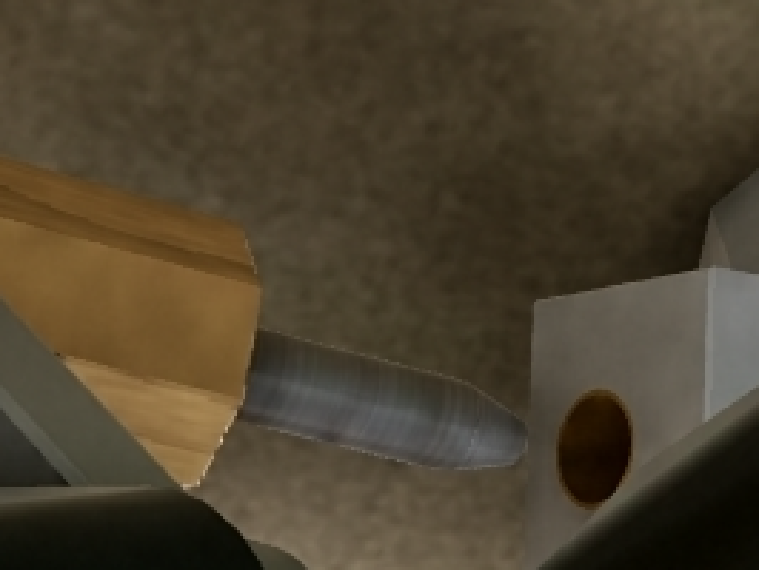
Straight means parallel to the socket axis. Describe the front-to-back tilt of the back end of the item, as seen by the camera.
Leaning away from the camera
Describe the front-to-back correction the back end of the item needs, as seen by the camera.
Leaning toward the camera
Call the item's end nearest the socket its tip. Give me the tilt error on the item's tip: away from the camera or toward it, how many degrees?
Toward the camera, 9°
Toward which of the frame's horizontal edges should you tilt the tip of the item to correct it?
Toward the top edge
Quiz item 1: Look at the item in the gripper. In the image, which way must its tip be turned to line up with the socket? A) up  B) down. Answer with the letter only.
A
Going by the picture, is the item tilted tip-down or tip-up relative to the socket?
tip-down
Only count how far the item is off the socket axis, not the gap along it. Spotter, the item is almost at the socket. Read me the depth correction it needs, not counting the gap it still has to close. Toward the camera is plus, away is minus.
-5.7 mm
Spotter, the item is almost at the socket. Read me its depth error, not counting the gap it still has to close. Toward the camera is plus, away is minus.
+5.7 mm
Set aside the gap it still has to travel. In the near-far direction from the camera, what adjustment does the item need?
Move it farther from the camera.
